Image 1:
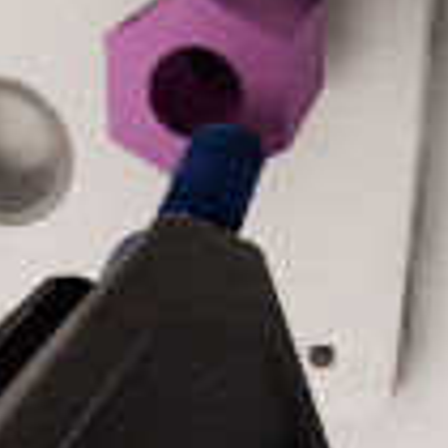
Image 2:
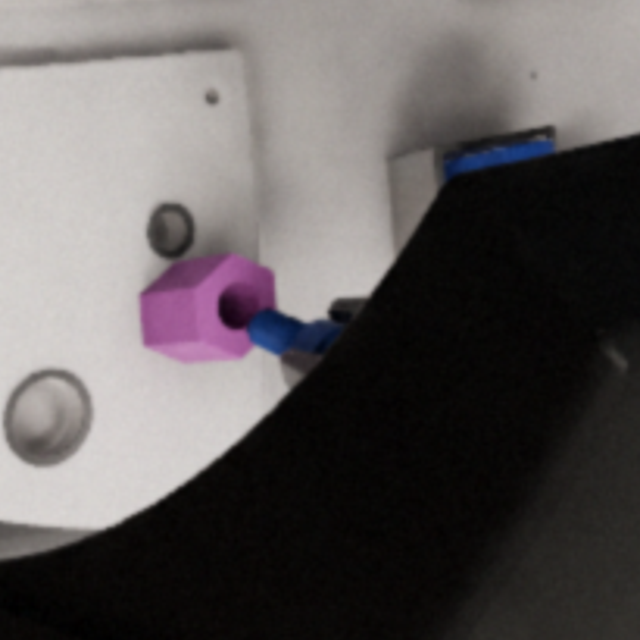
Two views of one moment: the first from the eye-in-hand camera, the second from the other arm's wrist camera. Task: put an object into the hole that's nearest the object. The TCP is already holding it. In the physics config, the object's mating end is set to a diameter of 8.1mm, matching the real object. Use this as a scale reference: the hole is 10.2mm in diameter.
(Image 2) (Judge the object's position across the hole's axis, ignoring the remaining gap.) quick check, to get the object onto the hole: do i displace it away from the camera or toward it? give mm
toward the camera, 4 mm

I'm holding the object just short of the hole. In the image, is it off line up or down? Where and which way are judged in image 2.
down

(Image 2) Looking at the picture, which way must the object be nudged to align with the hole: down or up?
Up

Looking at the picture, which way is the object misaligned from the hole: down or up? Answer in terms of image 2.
Down

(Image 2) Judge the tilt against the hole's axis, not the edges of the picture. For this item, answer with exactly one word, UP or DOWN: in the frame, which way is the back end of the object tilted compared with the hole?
DOWN

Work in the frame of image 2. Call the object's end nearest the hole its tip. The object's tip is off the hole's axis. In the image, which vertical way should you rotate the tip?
Down
